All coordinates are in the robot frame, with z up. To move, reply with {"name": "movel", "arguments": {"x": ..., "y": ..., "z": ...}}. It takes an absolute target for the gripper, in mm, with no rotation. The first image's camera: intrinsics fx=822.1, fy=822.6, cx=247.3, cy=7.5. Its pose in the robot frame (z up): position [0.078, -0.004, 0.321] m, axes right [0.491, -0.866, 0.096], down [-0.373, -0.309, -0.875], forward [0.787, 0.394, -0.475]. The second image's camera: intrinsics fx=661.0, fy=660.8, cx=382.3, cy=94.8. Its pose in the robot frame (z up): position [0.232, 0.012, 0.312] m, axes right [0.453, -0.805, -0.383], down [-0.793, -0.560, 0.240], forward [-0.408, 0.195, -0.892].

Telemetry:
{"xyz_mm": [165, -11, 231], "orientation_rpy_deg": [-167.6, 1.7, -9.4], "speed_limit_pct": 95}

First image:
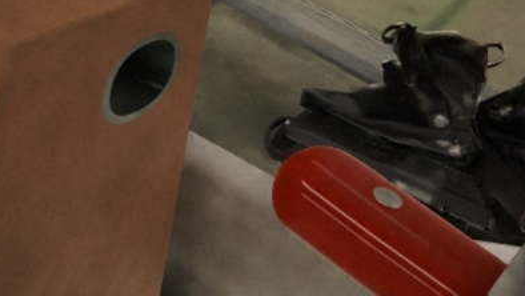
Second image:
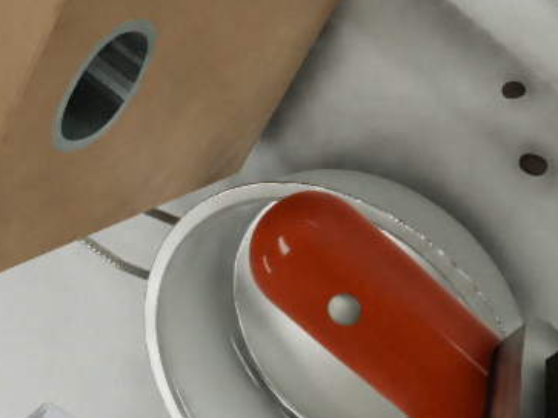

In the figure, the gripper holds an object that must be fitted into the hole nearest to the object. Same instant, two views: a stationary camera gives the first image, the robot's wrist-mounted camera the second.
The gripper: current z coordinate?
231 mm
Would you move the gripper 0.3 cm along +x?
{"name": "movel", "arguments": {"x": 168, "y": -11, "z": 231}}
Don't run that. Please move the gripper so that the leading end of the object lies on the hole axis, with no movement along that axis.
{"name": "movel", "arguments": {"x": 168, "y": -11, "z": 234}}
